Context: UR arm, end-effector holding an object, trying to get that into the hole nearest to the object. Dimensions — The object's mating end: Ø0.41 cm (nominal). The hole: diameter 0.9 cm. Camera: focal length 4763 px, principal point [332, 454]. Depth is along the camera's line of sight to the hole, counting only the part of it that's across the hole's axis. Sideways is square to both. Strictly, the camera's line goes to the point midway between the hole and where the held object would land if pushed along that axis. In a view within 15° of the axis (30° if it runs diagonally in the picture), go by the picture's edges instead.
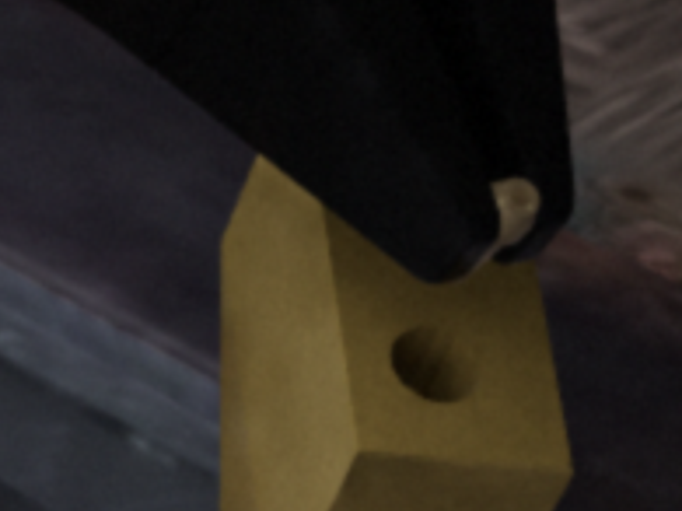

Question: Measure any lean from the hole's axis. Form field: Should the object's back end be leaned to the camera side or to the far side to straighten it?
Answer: The back end should be leaned 10° to the far side.
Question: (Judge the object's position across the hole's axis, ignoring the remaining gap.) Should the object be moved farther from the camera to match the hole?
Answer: Yes
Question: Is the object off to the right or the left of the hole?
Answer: It's off to the left.
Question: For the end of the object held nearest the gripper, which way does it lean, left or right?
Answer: right
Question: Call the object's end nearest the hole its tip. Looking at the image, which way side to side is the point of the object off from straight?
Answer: Left
